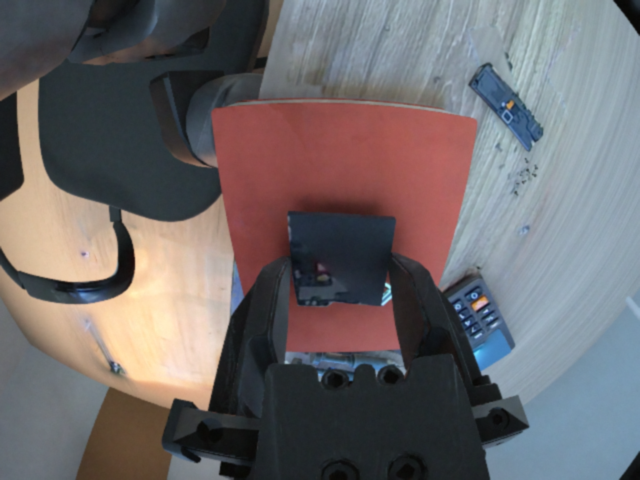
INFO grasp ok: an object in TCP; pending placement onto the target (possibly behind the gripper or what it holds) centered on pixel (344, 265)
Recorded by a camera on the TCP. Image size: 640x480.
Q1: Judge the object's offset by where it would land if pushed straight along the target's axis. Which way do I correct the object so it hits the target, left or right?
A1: right

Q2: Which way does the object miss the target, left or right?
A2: left

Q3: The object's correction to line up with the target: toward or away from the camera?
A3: Away

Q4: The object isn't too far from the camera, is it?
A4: No, it isn't.

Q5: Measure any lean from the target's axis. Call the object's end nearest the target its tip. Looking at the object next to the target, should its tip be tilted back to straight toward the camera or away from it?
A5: Its tip should be tilted back away from the camera.
